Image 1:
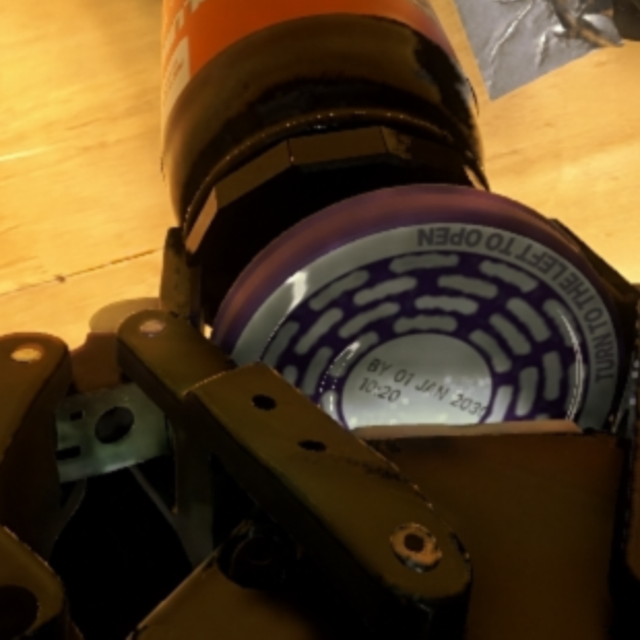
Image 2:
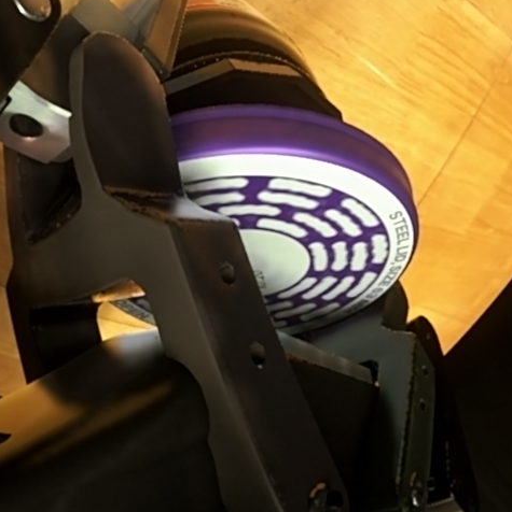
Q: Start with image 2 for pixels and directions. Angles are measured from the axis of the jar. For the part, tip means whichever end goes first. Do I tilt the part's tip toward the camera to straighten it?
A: No.
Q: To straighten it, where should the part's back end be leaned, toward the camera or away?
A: It should be leaned toward the camera.
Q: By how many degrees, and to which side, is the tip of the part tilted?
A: 17.8° to the right
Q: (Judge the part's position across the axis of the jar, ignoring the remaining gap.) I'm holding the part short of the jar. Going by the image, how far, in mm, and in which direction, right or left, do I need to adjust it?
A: 3.7 mm, right
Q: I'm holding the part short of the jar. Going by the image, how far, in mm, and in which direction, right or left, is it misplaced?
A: 3.7 mm, left
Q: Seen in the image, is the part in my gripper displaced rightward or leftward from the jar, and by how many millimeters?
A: Leftward, 3.7 mm
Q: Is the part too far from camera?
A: No
